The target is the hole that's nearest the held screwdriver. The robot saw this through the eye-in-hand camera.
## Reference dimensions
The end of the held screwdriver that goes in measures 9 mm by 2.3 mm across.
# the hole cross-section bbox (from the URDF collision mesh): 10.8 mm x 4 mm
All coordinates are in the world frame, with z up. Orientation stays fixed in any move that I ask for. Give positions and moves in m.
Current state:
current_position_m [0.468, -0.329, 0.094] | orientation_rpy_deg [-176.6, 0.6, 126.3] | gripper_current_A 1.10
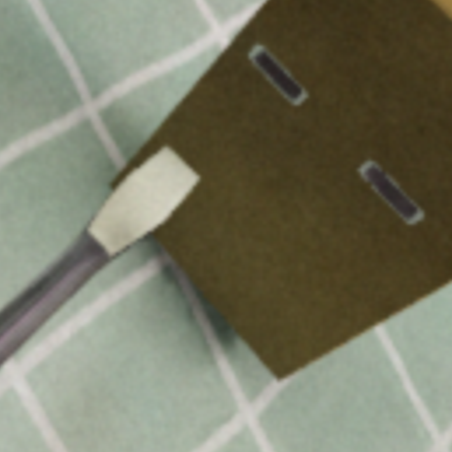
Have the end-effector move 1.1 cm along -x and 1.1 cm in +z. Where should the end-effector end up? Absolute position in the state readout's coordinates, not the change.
[0.457, -0.329, 0.105]
